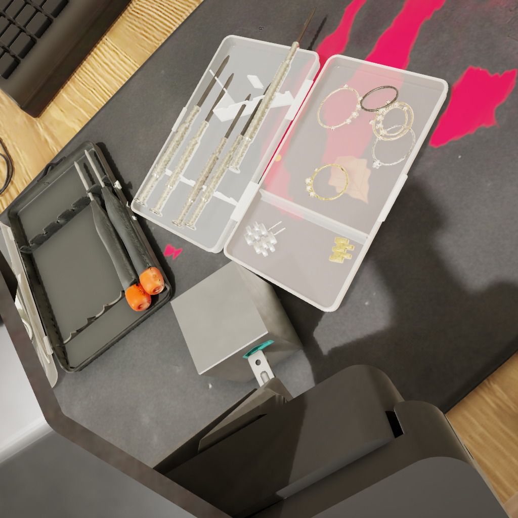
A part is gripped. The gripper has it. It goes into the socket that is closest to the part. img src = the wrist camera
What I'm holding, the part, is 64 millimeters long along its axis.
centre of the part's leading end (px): (254, 352)
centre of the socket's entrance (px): (257, 348)
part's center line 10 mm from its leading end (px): (265, 376)
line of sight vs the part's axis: 72°
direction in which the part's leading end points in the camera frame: [-0.42, -0.78, 0.46]
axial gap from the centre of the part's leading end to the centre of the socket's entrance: 1.4 mm
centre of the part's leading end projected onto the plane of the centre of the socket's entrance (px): (252, 349)
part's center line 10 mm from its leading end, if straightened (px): (265, 376)
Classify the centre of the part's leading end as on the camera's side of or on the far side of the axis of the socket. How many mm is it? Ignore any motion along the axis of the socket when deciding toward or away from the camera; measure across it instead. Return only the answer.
1.7 mm to the camera's side
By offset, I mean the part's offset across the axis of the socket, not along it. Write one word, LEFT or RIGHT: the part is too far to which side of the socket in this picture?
LEFT
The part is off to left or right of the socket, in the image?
Left
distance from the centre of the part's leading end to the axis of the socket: 2.3 mm
